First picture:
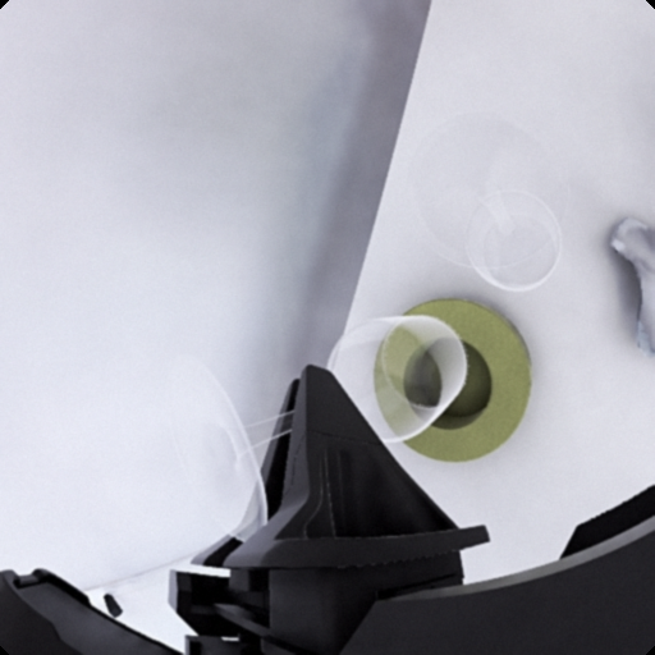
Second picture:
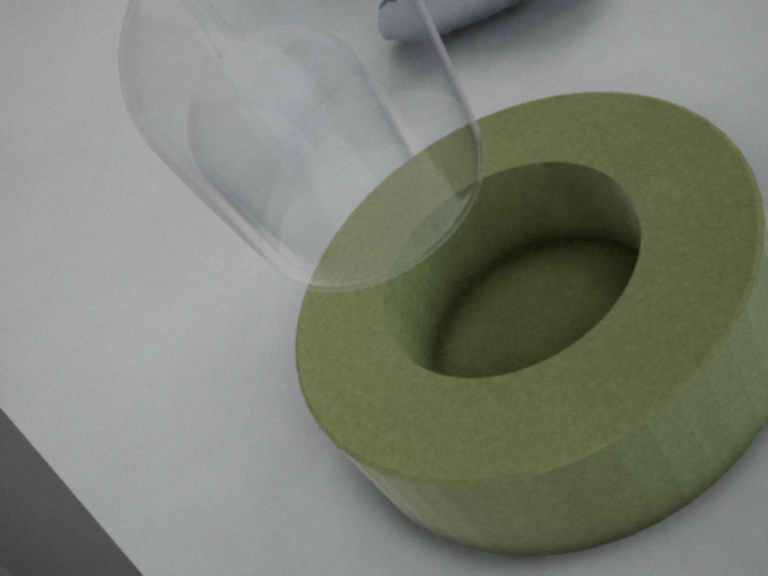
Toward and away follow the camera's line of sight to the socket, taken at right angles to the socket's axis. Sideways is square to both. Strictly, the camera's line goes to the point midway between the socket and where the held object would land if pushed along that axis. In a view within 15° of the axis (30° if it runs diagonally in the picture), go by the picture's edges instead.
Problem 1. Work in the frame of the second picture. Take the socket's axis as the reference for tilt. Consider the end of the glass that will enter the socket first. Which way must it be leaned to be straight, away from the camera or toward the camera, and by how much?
Toward the camera, 6°

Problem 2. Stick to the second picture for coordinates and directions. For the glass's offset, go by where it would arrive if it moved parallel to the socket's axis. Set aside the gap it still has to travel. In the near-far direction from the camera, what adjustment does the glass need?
Move it nearer the camera.

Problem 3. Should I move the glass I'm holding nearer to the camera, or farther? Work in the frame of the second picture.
I should move it nearer.

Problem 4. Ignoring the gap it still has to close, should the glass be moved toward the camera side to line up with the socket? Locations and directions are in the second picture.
Yes

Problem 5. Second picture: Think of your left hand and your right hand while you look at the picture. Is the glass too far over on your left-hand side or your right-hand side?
It's too far over on the left-hand side.
